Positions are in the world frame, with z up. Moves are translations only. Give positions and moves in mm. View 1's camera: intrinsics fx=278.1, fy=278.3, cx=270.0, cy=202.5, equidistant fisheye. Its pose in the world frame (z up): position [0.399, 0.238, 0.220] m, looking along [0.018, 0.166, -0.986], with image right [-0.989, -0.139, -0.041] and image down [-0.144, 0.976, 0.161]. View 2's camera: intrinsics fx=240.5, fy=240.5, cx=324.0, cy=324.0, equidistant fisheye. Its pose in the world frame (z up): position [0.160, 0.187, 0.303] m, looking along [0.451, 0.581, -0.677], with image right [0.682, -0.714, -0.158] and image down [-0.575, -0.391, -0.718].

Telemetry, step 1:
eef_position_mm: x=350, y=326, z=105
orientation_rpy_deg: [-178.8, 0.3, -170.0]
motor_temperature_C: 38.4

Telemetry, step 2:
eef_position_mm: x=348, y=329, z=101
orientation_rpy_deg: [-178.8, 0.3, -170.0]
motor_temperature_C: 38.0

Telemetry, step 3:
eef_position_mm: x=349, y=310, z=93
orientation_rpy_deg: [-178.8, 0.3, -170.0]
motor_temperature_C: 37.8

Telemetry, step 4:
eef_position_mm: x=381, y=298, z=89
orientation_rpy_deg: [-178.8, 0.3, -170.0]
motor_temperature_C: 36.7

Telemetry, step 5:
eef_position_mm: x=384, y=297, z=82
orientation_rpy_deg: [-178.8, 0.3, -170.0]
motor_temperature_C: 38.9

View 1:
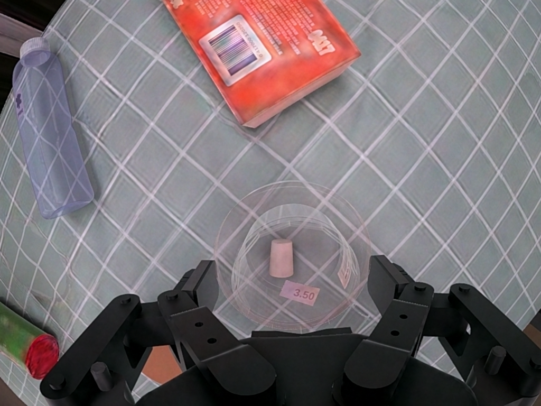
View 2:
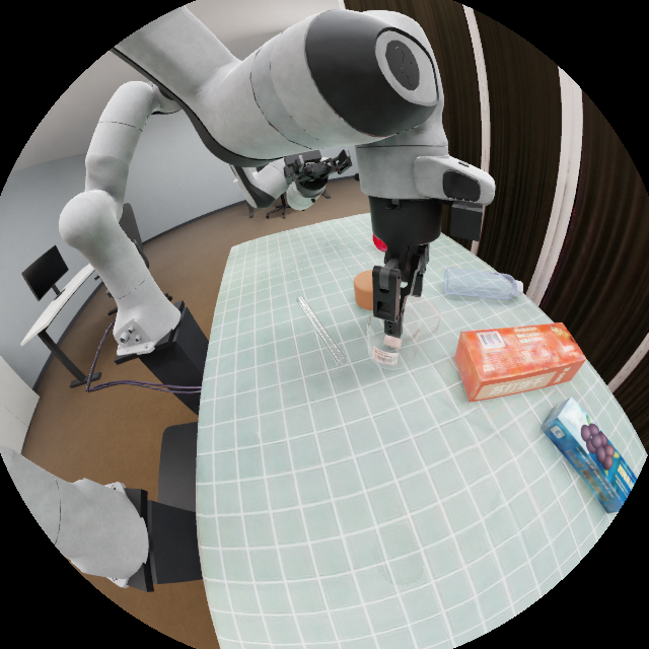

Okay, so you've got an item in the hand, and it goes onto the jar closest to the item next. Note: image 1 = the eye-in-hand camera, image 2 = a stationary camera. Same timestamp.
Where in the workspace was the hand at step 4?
x=381, y=298, z=89

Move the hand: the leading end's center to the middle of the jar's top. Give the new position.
x=378, y=318, z=72
